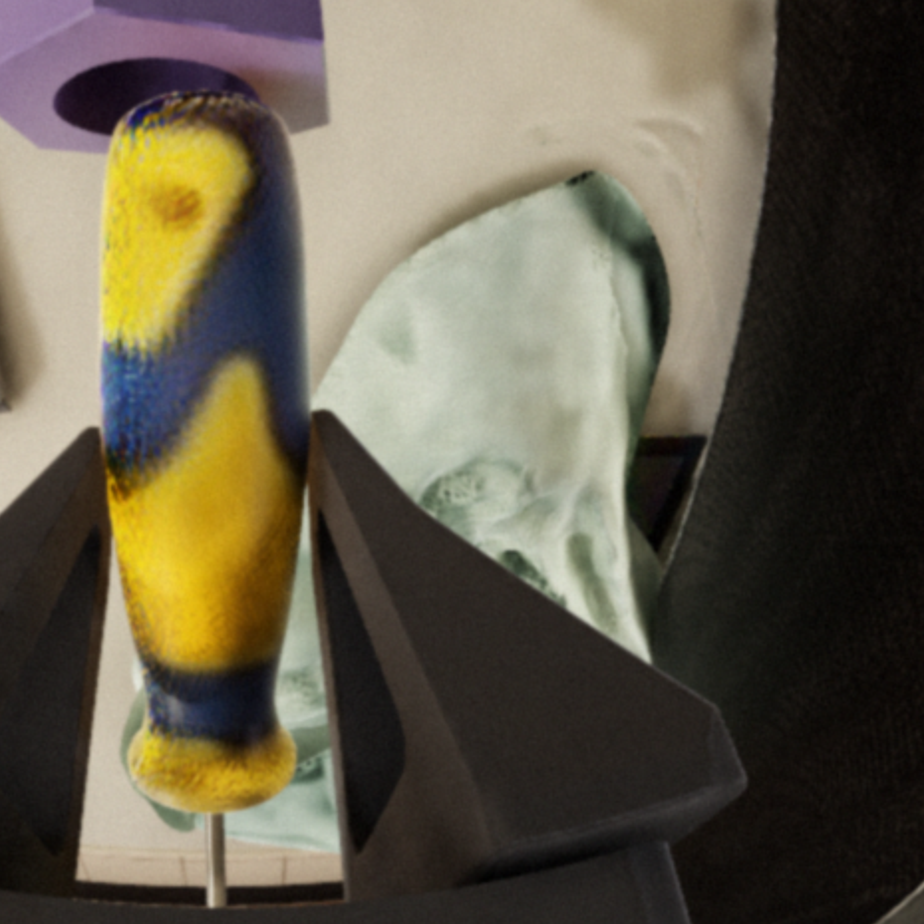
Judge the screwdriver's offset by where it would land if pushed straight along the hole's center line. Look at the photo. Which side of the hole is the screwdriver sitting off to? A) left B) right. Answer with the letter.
B
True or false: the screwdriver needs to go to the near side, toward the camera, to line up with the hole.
False
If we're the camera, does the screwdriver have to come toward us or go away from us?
away from us
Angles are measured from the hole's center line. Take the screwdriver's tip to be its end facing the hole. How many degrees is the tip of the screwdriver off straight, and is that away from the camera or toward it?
4°, toward the camera
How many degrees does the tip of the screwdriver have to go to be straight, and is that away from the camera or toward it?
4°, away from the camera
